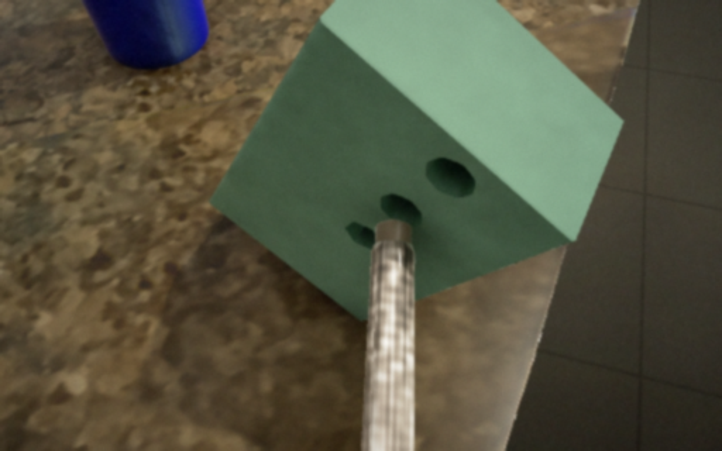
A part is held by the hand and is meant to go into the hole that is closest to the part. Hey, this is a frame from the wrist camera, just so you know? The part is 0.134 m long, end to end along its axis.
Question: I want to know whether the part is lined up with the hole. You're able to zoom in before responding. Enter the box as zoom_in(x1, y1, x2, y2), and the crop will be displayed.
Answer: zoom_in(230, 130, 460, 360)
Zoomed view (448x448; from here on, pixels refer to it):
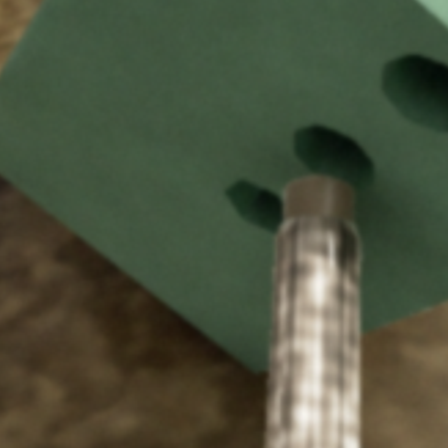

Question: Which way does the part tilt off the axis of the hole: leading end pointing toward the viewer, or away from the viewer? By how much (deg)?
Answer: 7 degrees toward

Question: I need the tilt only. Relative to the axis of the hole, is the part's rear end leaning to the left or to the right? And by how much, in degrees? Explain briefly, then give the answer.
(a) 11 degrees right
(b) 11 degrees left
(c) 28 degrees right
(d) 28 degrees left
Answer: Leading end at x=319, y=182
20 mm back along its center line: x=315, y=342
If it were straight, that would be at x=239, y=308
The difference has a component of 82.4 px to the right
At about 8.7 px/mm, that's 82.4 / 8.7 = 9.5 mm
Its rear end leans asin(9.5 / 20) = 28° that way, so its leading end points to the left
=> c

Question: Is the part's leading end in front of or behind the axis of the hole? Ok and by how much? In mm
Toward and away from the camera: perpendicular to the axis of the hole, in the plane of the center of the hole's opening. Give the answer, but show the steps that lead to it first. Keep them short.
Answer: Leading end at x=319, y=182, hole at x=333, y=158
Gap along the axis ≈ 2.9 mm
Pushed straight in, it lands at x=329, y=165
Its miss has a component of 8.0 px away from the viewer
Scale that way ≈ 4.41 px/mm
Offset = 8.0 / 4.41 = 1.8 mm
=> 1.8 mm behind
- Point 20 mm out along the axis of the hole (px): x=255, y=282
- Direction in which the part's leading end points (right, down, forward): [0.05, -0.93, 0.36]
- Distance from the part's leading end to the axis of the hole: 1.8 mm
